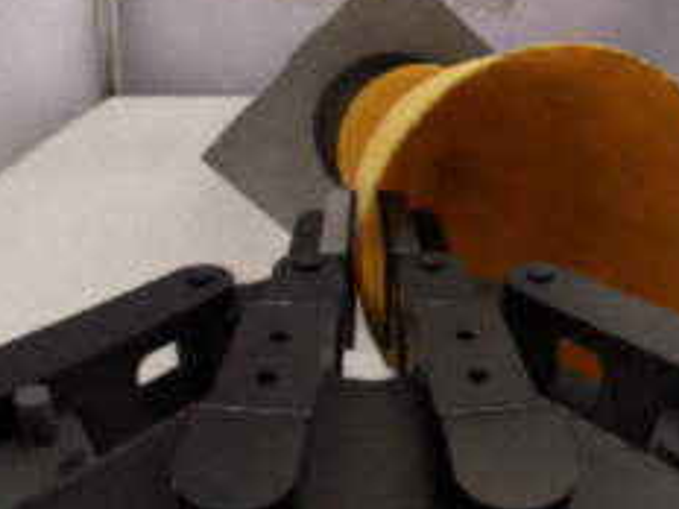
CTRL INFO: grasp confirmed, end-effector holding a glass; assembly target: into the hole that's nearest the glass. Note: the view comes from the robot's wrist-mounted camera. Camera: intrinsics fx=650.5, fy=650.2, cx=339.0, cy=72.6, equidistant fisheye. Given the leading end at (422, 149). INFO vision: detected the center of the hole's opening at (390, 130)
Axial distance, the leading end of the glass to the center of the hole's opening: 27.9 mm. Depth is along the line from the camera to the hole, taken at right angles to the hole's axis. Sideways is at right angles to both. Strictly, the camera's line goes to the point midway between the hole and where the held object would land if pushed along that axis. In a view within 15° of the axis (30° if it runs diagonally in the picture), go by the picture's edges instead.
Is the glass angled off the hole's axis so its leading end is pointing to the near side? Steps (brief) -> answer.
If it were straight, the glass would be seen about 20° from end-on
It's seen about 12° from end-on
Its rear end leans 20 - 12 = 8° to the near side, so its leading end points to the far side
Answer: no
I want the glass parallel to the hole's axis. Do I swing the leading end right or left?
right
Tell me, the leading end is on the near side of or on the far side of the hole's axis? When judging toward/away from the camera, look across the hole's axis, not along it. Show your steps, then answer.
Leading end at (422, 149), hole at (390, 130)
Gap along the axis ≈ 27.9 mm
Pushed straight in, it lands at (413, 132)
Its miss has a component of 11.2 px to the far side
Scale that way ≈ 1.96 px/mm
Offset = 11.2 / 1.96 = 5.7 mm
Answer: far side
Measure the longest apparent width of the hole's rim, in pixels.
157
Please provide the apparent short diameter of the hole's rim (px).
149
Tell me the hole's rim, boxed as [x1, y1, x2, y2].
[311, 52, 467, 203]
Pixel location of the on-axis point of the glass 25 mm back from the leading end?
(433, 157)
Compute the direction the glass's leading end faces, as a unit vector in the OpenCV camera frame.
[-0.05, -0.01, 1.00]
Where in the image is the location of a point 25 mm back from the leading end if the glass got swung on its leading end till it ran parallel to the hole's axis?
(432, 168)
